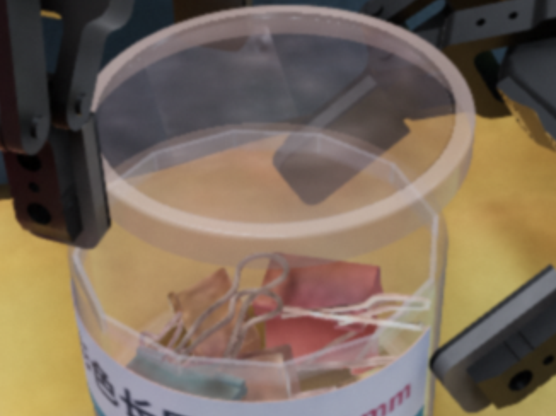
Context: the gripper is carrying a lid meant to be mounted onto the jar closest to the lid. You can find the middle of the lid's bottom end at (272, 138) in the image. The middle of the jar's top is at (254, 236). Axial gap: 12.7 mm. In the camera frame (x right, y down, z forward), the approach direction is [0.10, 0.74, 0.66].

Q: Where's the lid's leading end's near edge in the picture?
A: (279, 268)
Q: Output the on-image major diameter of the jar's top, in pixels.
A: 364
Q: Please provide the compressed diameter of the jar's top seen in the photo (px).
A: 235
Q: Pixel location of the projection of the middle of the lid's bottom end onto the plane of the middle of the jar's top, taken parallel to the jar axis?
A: (274, 177)
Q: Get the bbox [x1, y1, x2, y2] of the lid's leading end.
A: [80, 33, 472, 268]
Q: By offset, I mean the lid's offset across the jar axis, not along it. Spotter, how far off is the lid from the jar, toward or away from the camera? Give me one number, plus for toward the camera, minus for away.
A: -23.4 mm
